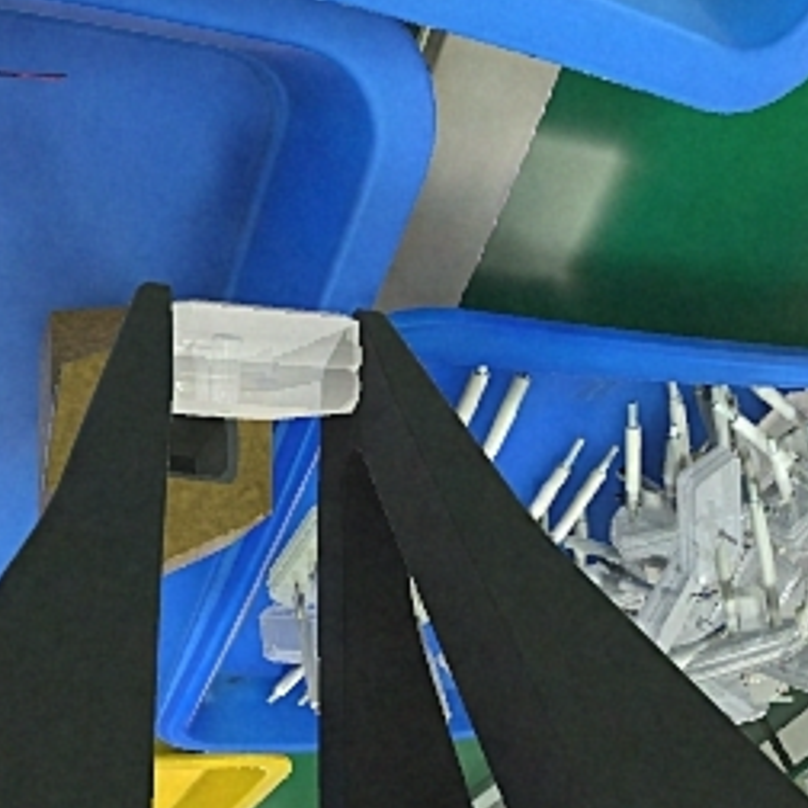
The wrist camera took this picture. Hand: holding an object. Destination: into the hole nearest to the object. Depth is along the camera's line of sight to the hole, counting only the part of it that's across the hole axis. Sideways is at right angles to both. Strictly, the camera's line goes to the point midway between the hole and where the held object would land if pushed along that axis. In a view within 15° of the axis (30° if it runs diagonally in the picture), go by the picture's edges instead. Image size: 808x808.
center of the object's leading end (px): (202, 384)
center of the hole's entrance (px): (164, 439)
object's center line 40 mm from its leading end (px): (251, 362)
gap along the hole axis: 22.1 mm
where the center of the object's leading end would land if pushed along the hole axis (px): (174, 429)
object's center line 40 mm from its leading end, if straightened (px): (280, 253)
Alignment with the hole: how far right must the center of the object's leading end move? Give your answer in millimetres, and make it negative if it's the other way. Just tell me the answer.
-0.6
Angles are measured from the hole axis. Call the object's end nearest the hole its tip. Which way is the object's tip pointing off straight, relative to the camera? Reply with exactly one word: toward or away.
away
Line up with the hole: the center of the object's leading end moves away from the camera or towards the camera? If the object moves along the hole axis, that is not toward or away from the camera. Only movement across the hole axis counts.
towards
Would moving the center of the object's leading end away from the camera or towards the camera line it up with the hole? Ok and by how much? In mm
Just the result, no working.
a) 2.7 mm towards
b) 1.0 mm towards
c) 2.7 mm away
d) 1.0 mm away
a
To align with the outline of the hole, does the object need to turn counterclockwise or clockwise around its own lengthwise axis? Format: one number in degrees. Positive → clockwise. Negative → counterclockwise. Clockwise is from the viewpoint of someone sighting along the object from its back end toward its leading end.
2
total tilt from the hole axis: 20°
